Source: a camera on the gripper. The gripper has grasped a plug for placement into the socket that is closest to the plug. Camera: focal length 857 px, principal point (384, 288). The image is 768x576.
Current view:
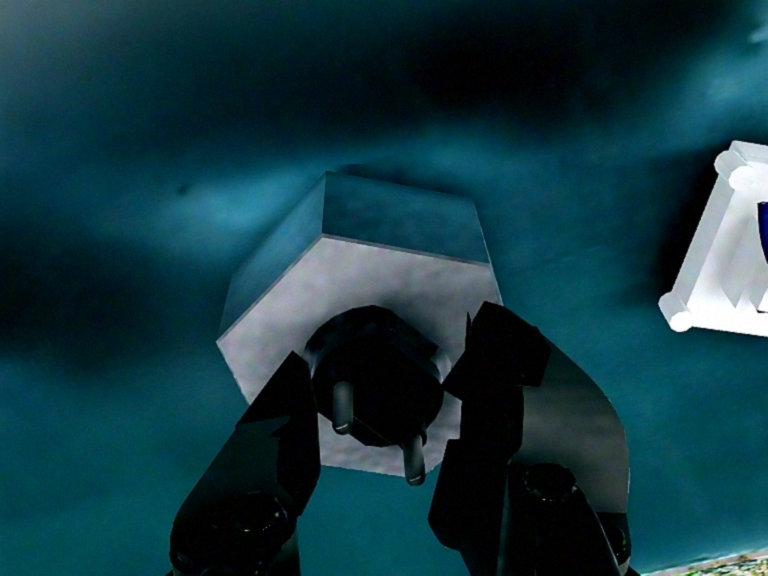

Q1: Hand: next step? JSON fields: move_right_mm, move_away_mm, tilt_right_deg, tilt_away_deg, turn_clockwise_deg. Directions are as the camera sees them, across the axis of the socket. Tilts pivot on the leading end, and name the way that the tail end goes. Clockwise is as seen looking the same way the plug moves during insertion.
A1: {"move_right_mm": -0.2, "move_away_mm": 0.0, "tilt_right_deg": 0, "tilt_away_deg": 4, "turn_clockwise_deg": 0}
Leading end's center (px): (376, 378)
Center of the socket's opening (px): (375, 369)
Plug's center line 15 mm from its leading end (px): (378, 417)
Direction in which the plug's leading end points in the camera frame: [-0.03, -0.45, 0.89]
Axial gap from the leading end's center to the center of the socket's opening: 0.33 cm
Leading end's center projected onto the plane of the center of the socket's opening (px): (376, 369)
